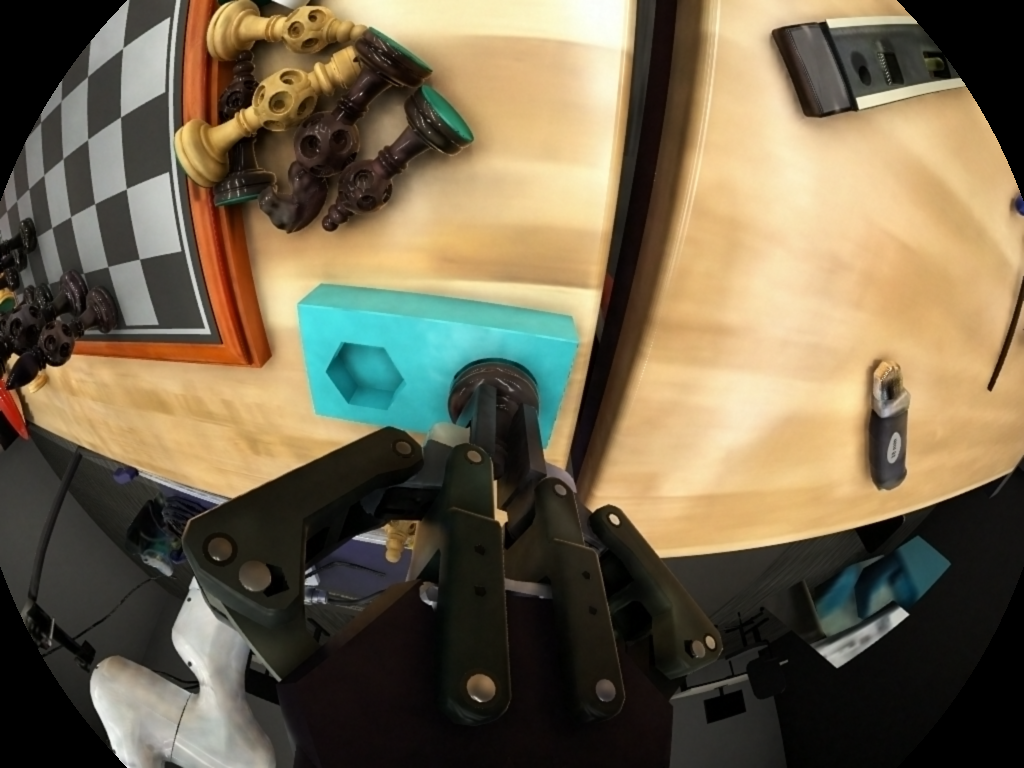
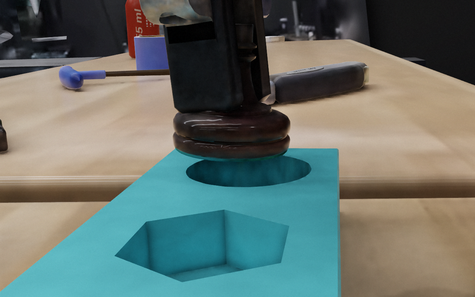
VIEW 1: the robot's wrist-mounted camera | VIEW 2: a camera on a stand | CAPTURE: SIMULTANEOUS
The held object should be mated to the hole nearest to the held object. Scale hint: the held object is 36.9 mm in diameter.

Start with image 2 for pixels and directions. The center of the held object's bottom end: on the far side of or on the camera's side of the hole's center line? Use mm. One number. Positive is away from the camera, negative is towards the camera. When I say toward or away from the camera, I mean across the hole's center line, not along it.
0.6

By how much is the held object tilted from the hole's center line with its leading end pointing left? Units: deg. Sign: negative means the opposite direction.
3.2

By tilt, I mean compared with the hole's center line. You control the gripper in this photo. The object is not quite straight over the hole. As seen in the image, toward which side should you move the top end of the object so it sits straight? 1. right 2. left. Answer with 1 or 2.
2

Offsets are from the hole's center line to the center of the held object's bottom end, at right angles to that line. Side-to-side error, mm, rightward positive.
-5.1 mm

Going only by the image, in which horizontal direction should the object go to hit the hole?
Rightward
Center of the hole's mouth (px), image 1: (494, 396)
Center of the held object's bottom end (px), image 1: (494, 396)
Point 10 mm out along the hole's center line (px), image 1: (493, 411)
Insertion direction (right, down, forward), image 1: [0.02, -0.58, 0.81]
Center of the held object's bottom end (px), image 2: (231, 147)
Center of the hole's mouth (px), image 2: (248, 168)
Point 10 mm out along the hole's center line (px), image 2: (247, 137)
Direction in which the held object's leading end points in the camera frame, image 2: [-0.02, 0.97, 0.24]
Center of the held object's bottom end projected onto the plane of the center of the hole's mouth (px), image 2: (232, 168)
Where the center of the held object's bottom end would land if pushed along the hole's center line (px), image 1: (495, 387)

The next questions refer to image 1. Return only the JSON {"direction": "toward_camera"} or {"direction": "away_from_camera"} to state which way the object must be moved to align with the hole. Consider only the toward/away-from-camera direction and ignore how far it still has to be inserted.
{"direction": "away_from_camera"}

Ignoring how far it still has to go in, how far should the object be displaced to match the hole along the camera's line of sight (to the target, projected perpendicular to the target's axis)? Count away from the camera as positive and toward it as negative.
+5.1 mm
